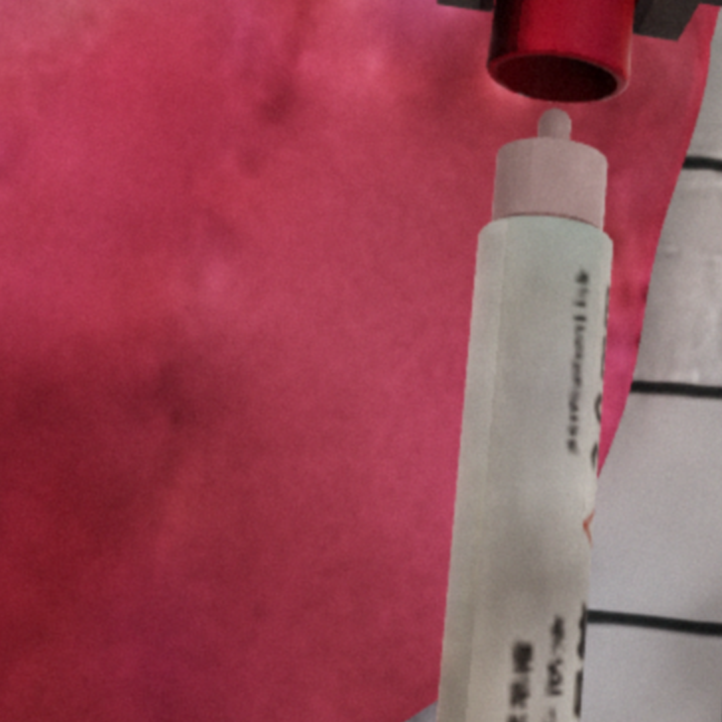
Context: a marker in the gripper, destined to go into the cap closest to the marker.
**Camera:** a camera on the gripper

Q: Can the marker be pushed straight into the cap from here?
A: Not yet. Tilt the marker's tail end 4° away from the viewer, pivoting on its leading end. Then push it straight in.
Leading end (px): (556, 109)
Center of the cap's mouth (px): (556, 79)
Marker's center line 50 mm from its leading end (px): (522, 545)
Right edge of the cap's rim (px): (617, 86)
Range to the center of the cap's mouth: 16.8 cm
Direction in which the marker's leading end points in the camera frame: [0.07, -0.98, 0.19]
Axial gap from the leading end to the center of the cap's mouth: 4 mm
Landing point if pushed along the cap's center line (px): (559, 79)
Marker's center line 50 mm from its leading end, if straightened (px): (508, 546)
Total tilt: 4°
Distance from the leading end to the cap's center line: 0 mm
